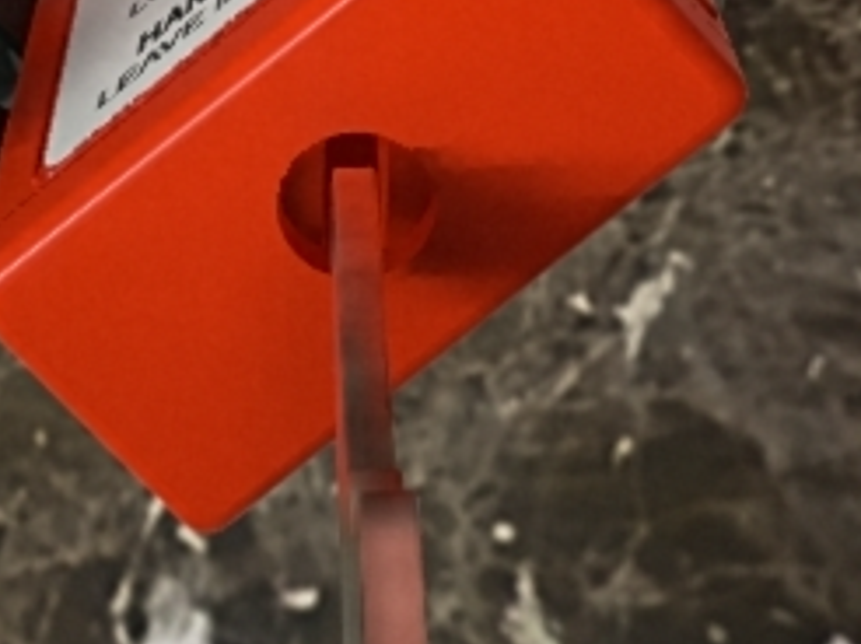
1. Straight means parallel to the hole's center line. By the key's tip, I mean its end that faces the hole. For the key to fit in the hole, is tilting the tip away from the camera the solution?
Yes
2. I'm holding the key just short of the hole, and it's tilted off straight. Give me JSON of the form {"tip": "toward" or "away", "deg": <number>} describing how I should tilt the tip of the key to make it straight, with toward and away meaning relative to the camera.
{"tip": "away", "deg": 2}
